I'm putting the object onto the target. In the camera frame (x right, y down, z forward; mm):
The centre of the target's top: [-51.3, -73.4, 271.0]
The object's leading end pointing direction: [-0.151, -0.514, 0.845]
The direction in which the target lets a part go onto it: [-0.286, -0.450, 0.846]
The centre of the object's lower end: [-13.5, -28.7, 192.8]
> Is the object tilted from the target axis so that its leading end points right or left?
Right
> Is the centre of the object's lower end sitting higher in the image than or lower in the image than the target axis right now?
Lower
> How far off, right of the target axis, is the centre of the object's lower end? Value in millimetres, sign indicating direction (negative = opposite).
10.4
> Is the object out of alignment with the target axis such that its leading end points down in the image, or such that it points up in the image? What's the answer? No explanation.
Up
